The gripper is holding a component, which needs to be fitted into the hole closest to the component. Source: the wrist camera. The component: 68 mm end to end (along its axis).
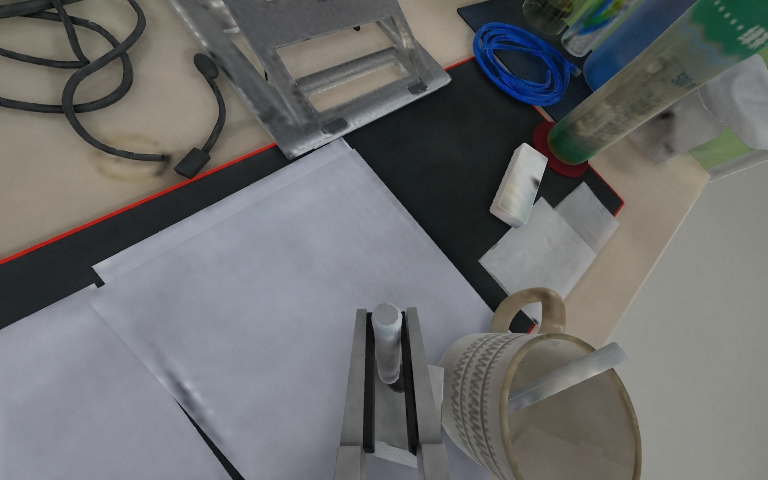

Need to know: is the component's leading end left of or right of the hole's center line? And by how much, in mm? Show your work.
Leading end at [389, 373], hole at [399, 377]
Gap along the axis ≈ 10.8 mm
Pushed straight in, it lands at [389, 381]
Its miss has a component of 10.6 px left
Scale that way ≈ 1.67 px/mm
Offset = 10.6 / 1.67 = 6.3 mm
Answer: Left, 6.3 mm
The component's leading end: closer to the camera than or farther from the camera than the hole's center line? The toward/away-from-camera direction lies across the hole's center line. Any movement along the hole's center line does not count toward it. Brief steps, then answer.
Leading end at [389, 373], hole at [399, 377]
Gap along the axis ≈ 10.8 mm
Pushed straight in, it lands at [389, 381]
Its miss has a component of 4.0 px closer to the camera
Scale that way ≈ 1.77 px/mm
Offset = 4.0 / 1.77 = 2.3 mm
Answer: Closer
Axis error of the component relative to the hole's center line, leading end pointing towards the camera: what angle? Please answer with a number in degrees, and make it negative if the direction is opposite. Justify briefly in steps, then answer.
If it were straight, the component would be seen about 22° from end-on
It's seen about 17° from end-on
Its tail end leans 22 - 17 = 5° closer to the camera, so its leading end points farther from the camera
Answer: -5
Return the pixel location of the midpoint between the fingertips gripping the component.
[386, 318]
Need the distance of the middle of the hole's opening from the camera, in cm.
17.6 cm
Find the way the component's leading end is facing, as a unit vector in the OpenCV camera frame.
[0.03, 0.70, 0.71]
